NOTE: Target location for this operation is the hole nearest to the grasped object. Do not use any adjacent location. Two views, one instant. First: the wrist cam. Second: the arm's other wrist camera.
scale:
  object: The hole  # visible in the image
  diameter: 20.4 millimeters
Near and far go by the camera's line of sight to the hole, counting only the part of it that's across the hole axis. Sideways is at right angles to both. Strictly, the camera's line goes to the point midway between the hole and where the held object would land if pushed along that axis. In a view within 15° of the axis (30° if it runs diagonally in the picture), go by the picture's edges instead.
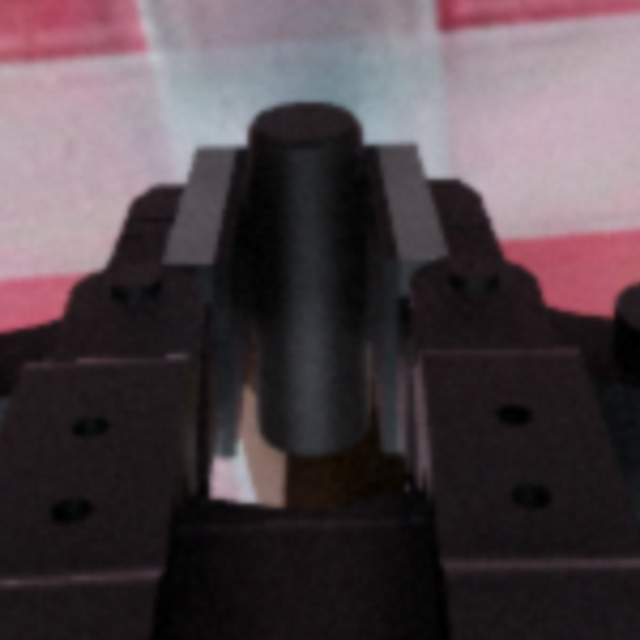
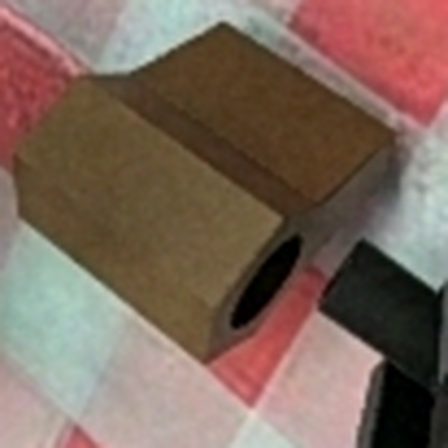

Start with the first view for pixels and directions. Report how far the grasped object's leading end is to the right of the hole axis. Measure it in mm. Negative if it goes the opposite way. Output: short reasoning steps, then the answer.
Leading end at [313, 421], hole at [397, 462]
Gap along the axis ≈ 10.7 mm
Pushed straight in, it lands at [325, 472]
Its miss has a component of 73.1 px to the left
Scale that way ≈ 7.34 px/mm
Offset = 73.1 / 7.34 = 10.0 mm
Answer: -10.0

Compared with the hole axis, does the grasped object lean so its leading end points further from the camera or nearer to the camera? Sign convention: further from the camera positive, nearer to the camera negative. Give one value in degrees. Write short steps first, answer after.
Leading end at [313, 421]
30 mm back along its center line: [307, 215]
If it were straight, that would be at [277, 253]
The difference has a component of 39.2 px further from the camera
At about 5.48 px/mm, that's 39.2 / 5.48 = 7.2 mm
Its rear end leans asin(7.2 / 30) = 14° that way, so its leading end points nearer to the camera
Answer: -14

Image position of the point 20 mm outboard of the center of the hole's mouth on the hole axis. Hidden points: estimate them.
[381, 361]

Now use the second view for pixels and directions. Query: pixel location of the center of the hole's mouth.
[267, 282]

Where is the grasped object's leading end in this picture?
[339, 272]

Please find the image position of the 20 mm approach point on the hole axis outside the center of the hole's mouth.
[356, 348]

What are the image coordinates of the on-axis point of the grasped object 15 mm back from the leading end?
[409, 323]

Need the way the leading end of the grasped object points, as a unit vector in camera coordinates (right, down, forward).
[-0.82, -0.58, 0.01]

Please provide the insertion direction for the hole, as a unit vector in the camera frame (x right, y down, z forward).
[-0.80, -0.53, 0.28]

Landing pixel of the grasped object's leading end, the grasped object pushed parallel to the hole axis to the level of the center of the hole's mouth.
[290, 237]
